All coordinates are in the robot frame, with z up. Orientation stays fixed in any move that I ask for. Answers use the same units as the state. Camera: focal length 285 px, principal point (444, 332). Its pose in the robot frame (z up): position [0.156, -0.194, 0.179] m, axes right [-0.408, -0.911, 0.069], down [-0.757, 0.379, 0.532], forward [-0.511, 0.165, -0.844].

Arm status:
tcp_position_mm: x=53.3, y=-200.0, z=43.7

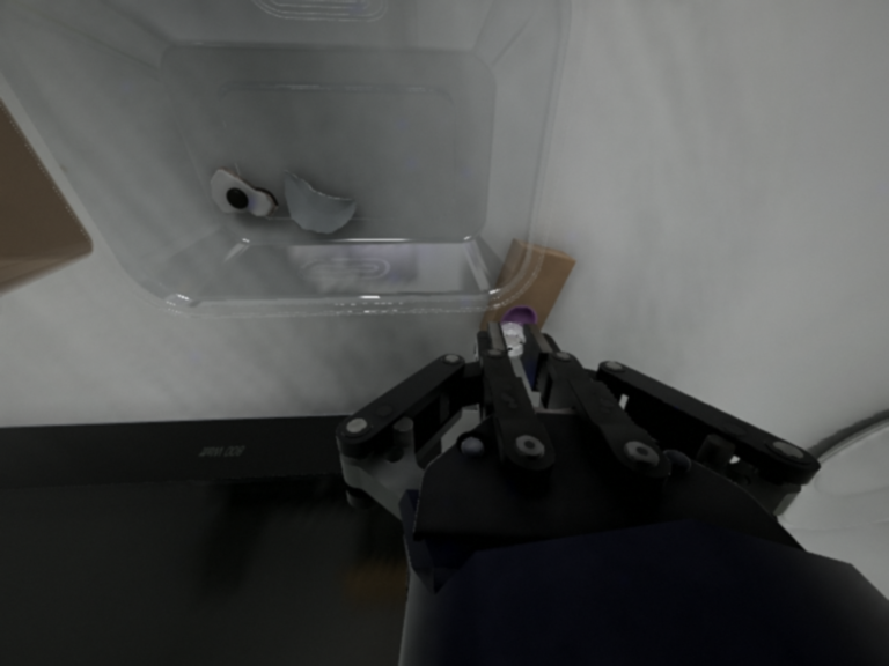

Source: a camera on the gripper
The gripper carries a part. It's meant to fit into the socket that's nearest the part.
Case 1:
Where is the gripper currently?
x=53.3, y=-200.0, z=43.7

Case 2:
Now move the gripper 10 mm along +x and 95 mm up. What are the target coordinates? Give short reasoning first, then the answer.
Now at x=53.3, y=-200.0, z=43.7
Move by x=10.0, y=0.0, z=95.0
x: 53.3 + 10.0 = 63.3
y: -200.0 + 0.0 = -200.0
z: 43.7 + 95.0 = 138.7
So: x=63.3, y=-200.0, z=138.7

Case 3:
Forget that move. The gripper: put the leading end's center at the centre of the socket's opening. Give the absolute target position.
x=47.9, y=-208.3, z=28.1
